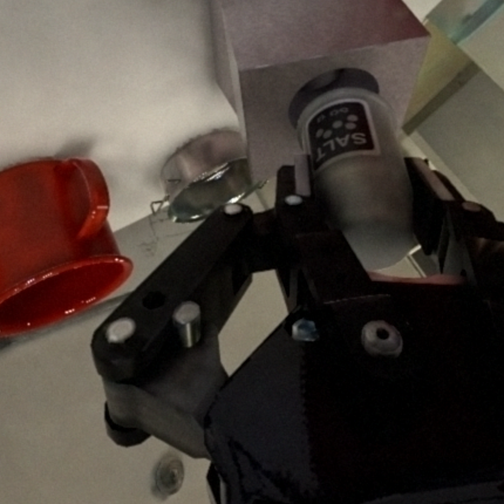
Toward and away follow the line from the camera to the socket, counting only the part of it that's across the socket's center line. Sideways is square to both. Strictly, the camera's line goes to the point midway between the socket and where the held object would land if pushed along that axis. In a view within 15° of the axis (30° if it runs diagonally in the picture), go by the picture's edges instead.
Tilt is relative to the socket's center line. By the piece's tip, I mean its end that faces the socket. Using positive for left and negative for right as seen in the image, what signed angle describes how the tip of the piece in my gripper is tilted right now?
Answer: -7.1°

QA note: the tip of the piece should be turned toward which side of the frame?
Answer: Left

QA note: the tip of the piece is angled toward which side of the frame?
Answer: Right

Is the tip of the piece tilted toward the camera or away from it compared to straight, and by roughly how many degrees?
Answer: Away from the camera, 18.4°

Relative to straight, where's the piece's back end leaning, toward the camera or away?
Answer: It's leaning toward the camera.

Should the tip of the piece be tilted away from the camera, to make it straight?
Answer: No
